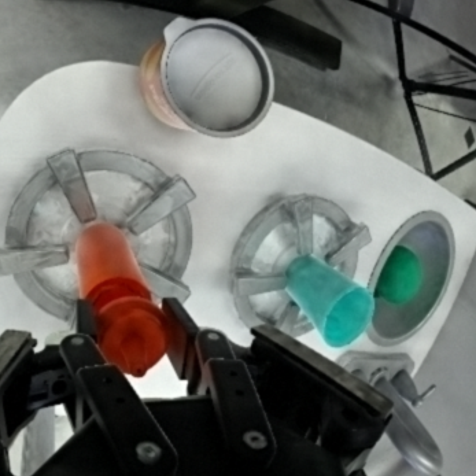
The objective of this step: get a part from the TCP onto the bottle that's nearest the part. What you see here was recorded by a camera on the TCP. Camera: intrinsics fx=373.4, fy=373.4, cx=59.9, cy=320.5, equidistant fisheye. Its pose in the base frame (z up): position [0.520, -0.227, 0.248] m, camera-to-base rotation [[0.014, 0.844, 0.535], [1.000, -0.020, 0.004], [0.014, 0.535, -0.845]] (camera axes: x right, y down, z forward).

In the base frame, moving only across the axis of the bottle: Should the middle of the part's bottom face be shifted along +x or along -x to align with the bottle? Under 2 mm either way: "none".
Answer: none

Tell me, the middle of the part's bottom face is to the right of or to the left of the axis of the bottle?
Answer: Right

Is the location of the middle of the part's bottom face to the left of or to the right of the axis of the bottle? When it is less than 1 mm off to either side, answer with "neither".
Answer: Right

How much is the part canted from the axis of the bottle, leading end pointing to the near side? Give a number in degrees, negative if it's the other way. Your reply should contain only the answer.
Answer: -9.3

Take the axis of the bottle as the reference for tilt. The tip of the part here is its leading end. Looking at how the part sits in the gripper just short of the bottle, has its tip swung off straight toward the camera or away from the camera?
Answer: Its tip has swung 9.3° away from the camera.

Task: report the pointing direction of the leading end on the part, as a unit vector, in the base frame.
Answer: [0.16, 0.03, -0.99]

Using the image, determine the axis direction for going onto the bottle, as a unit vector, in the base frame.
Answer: [0.00, 0.00, -1.00]

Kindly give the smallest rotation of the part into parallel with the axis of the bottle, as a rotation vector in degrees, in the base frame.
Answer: [-2, 9, 0]

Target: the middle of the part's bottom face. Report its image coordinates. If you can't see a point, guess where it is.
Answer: (129, 333)

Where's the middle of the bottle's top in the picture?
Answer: (118, 313)

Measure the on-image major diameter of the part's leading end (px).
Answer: 80

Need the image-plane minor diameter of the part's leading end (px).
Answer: 71

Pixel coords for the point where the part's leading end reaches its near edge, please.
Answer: (118, 297)

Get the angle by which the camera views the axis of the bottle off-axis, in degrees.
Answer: 32.5

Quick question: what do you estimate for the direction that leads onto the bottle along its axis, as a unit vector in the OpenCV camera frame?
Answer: [-0.01, -0.54, 0.84]

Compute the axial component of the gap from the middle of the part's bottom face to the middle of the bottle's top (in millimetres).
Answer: 18.1

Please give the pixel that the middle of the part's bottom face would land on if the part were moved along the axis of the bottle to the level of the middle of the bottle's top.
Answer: (123, 312)
